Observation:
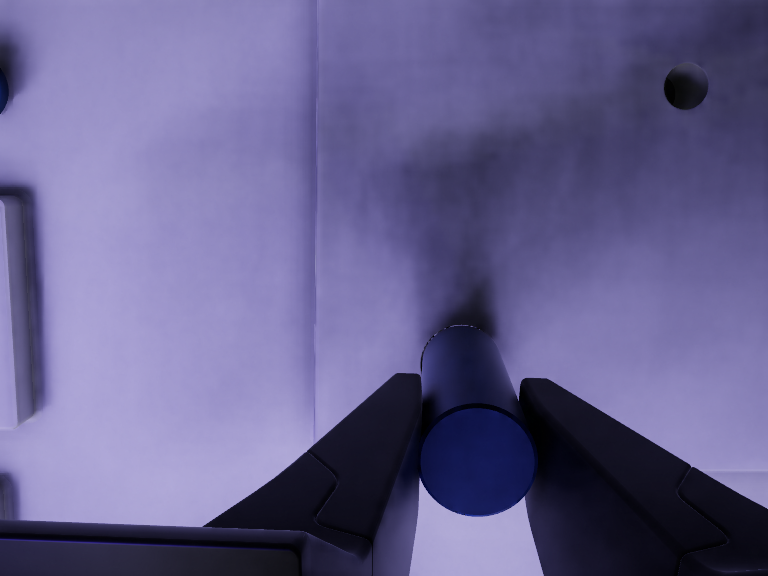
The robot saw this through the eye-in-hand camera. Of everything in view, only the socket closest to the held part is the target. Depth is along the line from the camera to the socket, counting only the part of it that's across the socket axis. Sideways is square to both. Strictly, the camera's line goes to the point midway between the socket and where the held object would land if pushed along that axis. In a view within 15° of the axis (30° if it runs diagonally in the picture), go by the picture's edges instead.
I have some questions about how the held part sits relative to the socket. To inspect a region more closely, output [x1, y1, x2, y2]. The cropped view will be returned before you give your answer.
[340, 240, 580, 480]
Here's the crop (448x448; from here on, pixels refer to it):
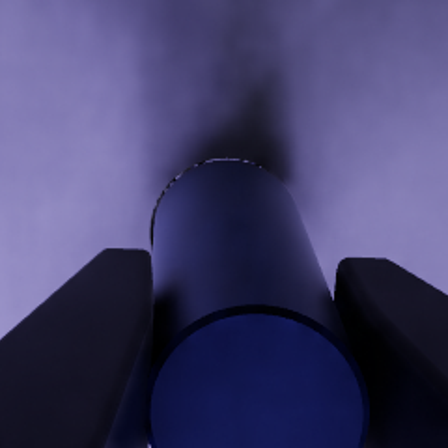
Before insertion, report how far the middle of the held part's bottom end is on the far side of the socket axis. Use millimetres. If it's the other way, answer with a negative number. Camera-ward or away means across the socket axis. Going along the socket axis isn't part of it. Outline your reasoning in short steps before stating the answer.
Leading end at [226, 229], socket at [224, 231]
Gap along the axis ≈ 4.8 mm
Pushed straight in, it lands at [220, 218]
Its miss has a component of 13.1 px towards the camera
Scale that way ≈ 8.47 px/mm
Offset = 13.1 / 8.47 = 1.5 mm
Final answer: -1.5
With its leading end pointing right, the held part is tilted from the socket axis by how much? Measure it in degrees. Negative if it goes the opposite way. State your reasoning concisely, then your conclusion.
Leading end at [226, 229]
30 mm back along its center line: [242, 322]
If it were straight, that would be at [283, 321]
The difference has a component of 35.9 px left
At about 11.57 px/mm, that's 35.9 / 11.57 = 3.1 mm
Its tail end leans asin(3.1 / 30) = 6° that way, so its leading end points right
Final answer: 6
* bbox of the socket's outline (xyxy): [151, 160, 297, 301]
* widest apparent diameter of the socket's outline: 148 px
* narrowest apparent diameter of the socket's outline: 140 px
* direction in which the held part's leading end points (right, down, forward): [0.07, -0.16, 0.99]
